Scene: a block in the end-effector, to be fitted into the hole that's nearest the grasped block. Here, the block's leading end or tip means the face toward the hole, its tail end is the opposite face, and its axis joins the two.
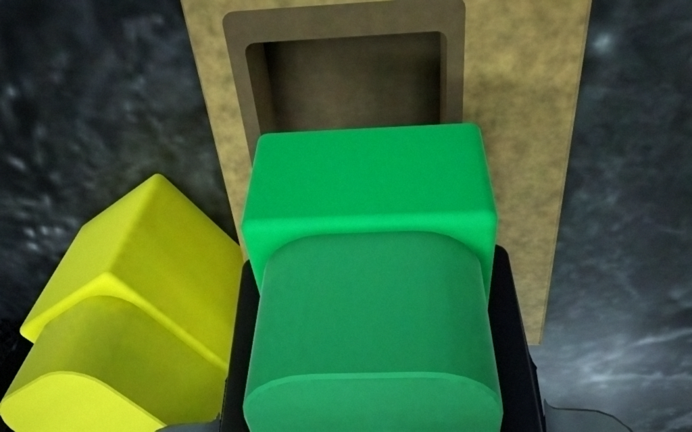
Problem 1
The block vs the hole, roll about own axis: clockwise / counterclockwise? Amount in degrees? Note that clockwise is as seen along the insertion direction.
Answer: clockwise, 0.3°
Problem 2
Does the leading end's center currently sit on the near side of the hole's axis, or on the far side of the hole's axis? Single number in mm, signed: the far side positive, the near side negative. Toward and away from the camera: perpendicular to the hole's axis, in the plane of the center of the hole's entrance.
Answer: 1.7
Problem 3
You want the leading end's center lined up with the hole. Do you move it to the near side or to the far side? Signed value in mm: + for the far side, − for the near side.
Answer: -1.7
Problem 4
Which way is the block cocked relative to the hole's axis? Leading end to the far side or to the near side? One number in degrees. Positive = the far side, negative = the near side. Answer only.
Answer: -7.4
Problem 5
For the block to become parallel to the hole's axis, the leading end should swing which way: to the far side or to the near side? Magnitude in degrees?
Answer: far side, 7.4°
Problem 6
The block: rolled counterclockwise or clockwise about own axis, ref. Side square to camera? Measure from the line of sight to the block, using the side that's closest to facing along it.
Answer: counterclockwise
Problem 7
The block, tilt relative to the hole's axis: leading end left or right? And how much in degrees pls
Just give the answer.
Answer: left, 1.1°
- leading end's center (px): [378, 272]
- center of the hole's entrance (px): [358, 197]
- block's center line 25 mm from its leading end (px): [379, 403]
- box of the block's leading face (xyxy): [256, 121, 481, 371]
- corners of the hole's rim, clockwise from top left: [243, 43], [447, 30], [444, 311], [295, 315]
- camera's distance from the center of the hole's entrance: 12.7 cm
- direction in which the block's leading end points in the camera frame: [0.03, -0.71, 0.71]
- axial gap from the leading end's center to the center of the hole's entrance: 20.1 mm
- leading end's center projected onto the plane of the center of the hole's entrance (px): [379, 204]
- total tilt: 7.5°
